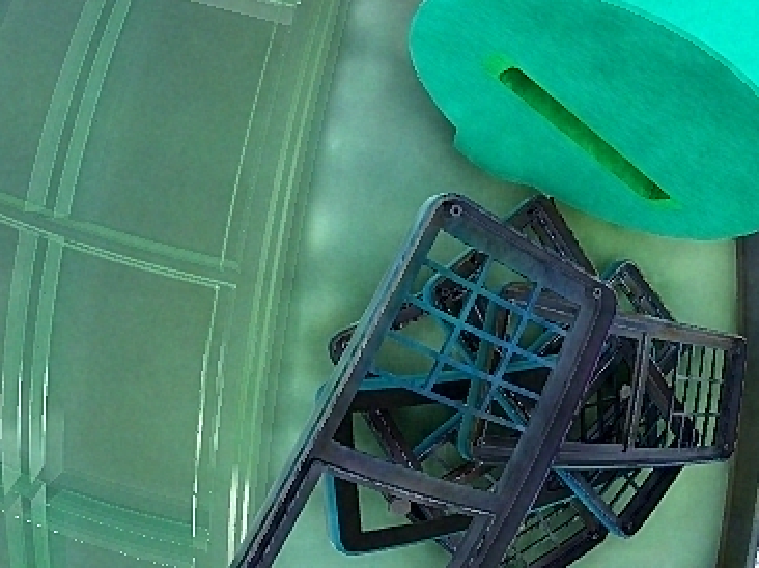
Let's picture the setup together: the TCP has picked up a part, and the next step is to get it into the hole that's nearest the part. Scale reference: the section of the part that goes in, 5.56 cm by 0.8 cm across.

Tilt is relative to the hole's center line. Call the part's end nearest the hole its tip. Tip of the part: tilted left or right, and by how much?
Left by 5°
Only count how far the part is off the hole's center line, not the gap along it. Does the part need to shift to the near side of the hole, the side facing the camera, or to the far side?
far
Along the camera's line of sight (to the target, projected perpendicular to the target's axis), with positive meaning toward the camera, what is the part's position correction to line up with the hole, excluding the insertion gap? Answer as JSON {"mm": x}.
{"mm": -5}
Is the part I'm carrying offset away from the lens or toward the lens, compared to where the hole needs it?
It's offset toward the lens.
